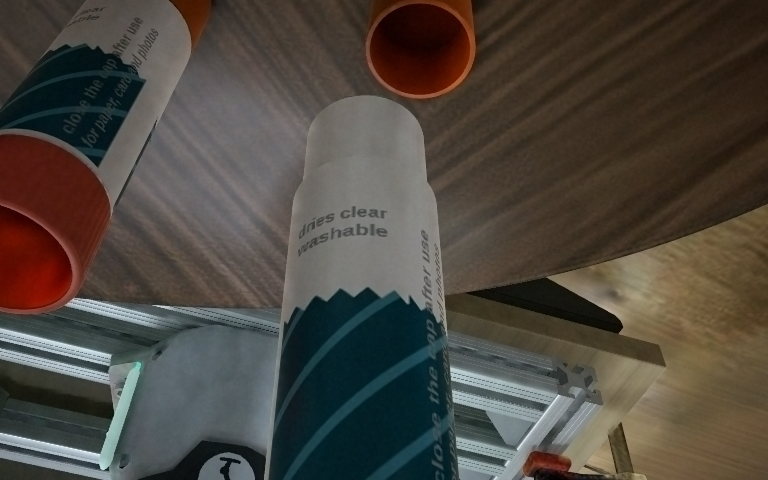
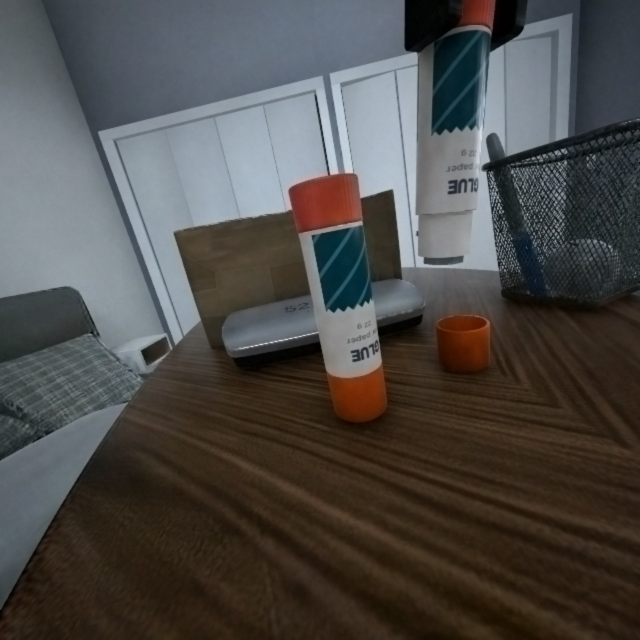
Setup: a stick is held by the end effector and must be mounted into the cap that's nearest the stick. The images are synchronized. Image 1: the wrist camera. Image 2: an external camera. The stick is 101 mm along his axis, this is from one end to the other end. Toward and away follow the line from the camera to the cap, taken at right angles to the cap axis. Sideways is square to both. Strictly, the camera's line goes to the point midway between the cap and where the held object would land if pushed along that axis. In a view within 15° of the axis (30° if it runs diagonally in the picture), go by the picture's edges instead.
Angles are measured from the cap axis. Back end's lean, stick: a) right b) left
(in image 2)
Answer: a
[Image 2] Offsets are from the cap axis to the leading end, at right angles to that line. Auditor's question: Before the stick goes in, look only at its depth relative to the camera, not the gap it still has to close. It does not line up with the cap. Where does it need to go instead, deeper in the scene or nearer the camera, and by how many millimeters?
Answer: Deeper in the scene, 7.3 mm
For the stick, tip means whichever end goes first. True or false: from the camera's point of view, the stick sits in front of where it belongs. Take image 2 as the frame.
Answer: True
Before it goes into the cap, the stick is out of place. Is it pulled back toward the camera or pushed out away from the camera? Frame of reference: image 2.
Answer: Pulled back
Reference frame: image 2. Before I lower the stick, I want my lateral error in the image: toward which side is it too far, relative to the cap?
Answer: The left.
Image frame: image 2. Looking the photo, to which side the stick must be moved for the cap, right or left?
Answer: Right
